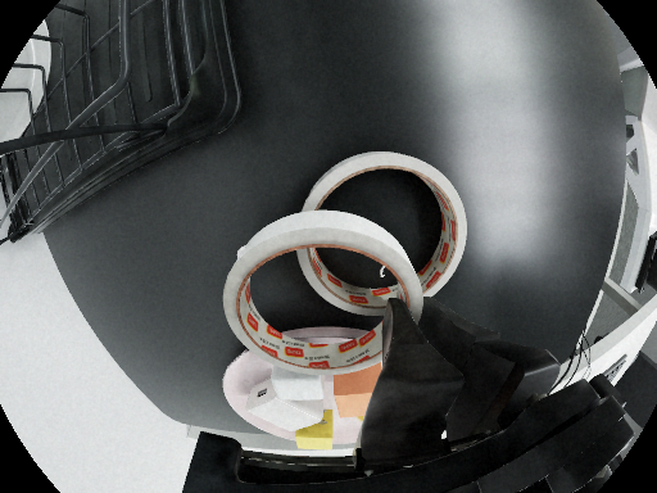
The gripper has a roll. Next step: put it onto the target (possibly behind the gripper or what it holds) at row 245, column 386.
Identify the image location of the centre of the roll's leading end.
(323,296)
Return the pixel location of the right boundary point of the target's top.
(467,231)
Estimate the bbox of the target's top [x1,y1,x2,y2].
[295, 153, 465, 316]
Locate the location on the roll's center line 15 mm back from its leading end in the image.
(323,317)
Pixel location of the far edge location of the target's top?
(391,315)
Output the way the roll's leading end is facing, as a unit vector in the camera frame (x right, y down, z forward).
[-0.01, -0.47, 0.88]
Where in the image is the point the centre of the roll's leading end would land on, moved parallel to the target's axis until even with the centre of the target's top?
(323,286)
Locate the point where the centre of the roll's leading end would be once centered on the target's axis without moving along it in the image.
(390,253)
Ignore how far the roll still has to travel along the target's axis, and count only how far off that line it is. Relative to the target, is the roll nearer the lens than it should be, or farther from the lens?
Farther
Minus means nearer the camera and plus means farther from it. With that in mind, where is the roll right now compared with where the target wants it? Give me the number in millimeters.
+17.9 mm
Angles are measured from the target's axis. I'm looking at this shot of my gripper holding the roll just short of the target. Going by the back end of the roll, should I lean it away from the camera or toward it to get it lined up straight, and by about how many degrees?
Toward the camera, 4°
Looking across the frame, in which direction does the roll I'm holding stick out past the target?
To the left.
